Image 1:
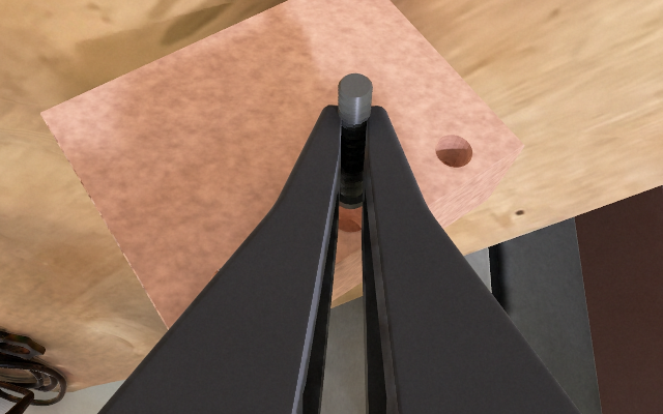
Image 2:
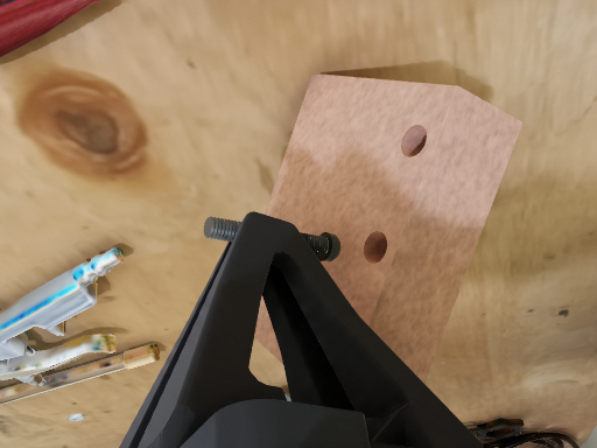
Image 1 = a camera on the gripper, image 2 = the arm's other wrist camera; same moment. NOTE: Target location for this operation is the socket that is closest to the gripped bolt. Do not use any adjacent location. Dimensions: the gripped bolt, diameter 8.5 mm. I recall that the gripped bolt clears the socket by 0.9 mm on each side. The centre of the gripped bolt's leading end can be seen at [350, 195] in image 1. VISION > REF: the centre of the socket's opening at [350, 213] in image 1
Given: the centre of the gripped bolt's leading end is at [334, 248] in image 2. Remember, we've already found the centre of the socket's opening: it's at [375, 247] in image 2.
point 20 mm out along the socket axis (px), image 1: [359, 175]
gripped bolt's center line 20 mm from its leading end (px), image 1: [352, 150]
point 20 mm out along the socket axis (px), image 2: [326, 233]
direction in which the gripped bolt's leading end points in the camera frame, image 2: [0.83, 0.16, 0.53]
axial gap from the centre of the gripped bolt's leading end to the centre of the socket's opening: 16.9 mm
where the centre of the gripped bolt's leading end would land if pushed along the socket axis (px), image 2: [375, 259]
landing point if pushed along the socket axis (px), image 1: [343, 225]
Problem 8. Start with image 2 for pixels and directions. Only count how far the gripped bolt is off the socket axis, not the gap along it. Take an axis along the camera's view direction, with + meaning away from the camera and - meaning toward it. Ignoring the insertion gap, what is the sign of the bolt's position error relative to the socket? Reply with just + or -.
-
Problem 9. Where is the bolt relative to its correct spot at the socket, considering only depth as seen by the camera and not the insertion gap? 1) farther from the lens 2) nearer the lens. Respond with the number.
2
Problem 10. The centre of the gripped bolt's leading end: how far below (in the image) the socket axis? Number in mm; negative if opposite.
3.6
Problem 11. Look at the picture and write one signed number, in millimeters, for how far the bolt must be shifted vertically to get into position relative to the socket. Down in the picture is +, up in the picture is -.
-3.6 mm
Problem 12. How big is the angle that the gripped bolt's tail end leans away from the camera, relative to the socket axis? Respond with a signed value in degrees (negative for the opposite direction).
3.0
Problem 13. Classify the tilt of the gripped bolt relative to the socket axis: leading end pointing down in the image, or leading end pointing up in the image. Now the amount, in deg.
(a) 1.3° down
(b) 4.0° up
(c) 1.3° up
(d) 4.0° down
b
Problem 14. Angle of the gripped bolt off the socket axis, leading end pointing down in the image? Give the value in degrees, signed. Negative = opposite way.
-4.0
